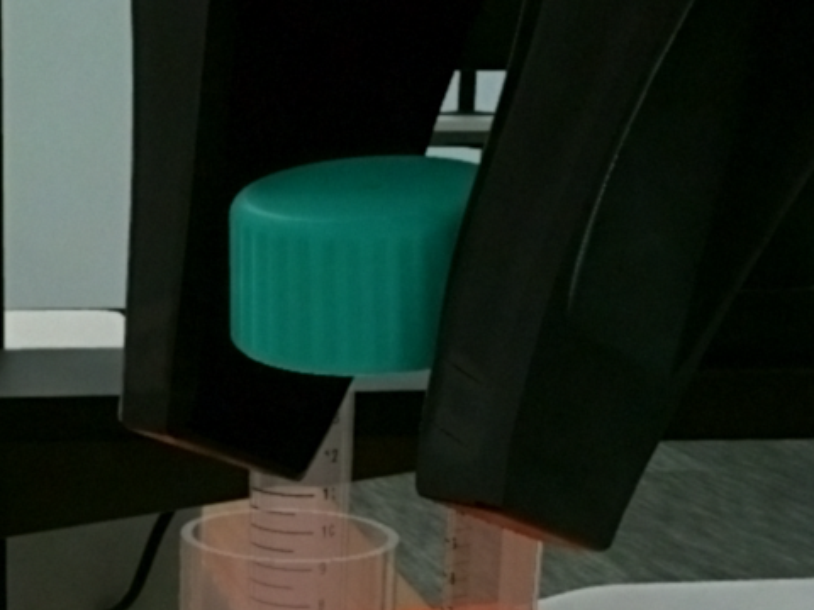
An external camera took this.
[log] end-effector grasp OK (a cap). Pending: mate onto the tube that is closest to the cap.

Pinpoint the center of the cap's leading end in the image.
[373, 327]

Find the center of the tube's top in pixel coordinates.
[289, 534]

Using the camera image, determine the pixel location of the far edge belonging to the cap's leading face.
[371, 284]

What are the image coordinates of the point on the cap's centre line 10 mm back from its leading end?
[370, 195]

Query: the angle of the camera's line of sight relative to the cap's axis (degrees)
71°

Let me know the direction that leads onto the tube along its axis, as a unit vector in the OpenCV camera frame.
[0.00, 0.96, 0.26]

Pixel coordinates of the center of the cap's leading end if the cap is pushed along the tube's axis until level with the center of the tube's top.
[364, 539]

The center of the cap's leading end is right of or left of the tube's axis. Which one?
right

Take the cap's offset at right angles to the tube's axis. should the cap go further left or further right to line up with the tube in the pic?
further left

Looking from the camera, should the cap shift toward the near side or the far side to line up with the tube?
Far side

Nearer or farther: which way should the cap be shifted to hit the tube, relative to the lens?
Farther

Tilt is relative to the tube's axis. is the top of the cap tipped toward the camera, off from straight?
yes

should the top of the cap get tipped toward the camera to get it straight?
no

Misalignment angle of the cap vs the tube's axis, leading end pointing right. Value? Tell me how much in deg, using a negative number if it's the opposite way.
+4

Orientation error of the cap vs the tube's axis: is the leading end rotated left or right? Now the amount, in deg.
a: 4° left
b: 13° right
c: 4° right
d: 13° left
c
